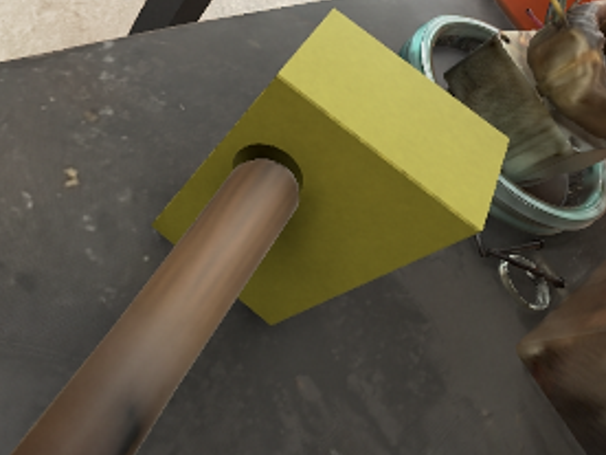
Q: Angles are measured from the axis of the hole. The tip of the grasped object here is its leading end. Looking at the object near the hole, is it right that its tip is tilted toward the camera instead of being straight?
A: Yes

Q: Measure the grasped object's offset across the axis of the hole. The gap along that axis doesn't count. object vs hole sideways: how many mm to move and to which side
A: 2 mm, left
